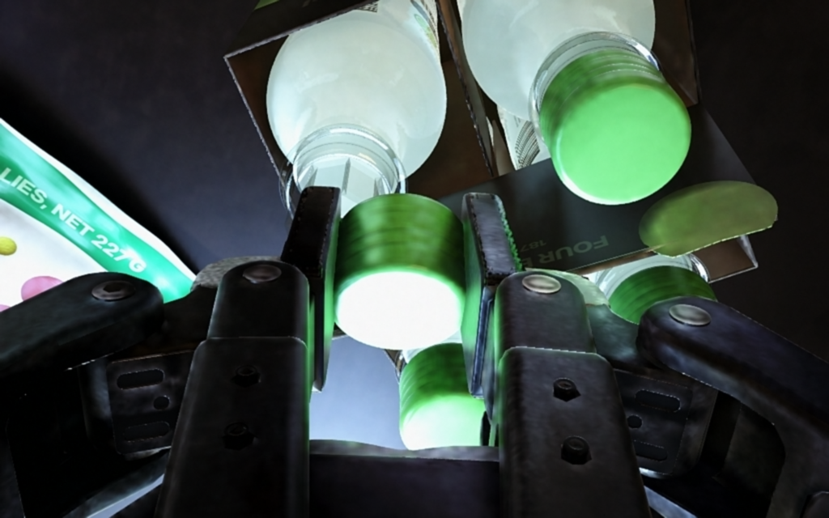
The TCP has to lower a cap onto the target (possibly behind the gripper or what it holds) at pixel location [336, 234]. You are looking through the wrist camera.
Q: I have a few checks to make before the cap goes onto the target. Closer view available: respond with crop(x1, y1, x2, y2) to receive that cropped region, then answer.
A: crop(180, 80, 590, 490)
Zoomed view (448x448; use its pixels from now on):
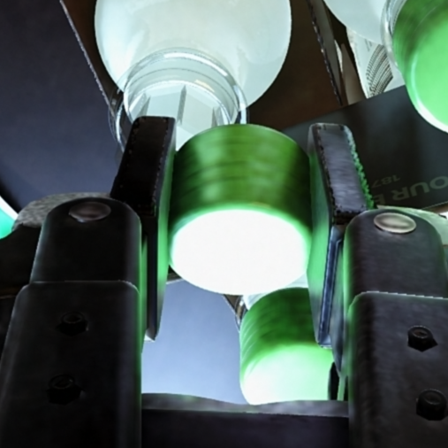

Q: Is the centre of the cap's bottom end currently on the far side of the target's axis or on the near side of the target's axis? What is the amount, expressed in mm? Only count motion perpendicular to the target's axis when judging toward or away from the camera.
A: Near side, 3 mm

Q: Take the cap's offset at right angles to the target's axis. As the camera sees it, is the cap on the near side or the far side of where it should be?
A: the near side

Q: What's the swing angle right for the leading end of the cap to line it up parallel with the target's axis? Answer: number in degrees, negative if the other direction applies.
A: 0.9

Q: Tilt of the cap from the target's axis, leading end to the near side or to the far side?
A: Near side

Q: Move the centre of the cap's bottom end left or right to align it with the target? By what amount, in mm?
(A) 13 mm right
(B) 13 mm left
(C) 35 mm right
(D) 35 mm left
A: B

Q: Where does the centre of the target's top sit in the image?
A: [170, 168]

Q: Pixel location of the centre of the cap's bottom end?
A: [241, 173]

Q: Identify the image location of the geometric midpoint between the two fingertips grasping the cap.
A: [241, 172]

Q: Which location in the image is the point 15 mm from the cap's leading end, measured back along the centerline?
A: [239, 241]

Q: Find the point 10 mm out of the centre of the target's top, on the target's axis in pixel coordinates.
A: [166, 198]

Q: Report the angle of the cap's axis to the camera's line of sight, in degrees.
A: 47.4°

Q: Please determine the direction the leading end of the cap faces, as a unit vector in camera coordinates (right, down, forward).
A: [0.01, -0.75, 0.66]

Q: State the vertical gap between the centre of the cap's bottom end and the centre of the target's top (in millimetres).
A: 5 mm

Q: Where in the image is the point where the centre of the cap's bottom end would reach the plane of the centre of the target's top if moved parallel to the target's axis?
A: [241, 159]

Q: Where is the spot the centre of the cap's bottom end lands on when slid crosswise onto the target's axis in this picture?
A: [168, 182]

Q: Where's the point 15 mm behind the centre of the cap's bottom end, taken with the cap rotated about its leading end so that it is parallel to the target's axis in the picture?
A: [240, 221]
